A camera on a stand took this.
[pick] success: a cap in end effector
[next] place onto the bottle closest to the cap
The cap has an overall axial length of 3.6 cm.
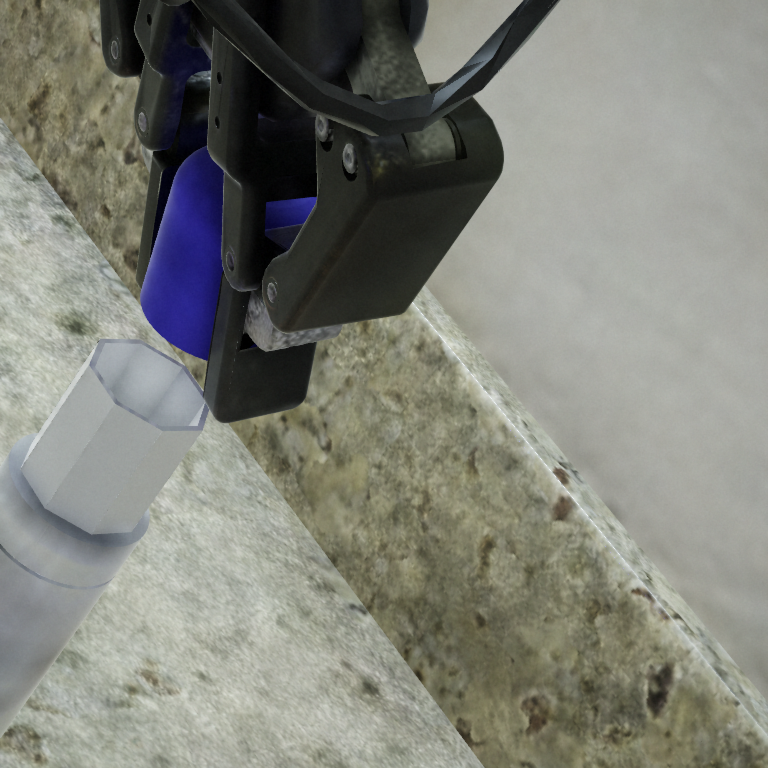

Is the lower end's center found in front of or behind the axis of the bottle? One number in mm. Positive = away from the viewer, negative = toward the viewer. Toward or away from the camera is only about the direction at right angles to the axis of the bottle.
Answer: 5.8

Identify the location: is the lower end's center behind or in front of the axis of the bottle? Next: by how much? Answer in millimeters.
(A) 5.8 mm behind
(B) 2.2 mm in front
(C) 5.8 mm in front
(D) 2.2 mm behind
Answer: A

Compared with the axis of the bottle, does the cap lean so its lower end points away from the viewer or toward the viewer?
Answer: away

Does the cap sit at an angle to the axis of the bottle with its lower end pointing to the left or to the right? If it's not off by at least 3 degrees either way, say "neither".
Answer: right

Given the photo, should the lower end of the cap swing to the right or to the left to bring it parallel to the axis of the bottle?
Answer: left
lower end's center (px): (222, 312)
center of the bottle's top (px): (151, 384)
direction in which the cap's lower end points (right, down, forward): [-0.28, 0.76, 0.59]
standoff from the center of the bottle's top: 21.4 mm
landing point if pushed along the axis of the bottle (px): (174, 383)
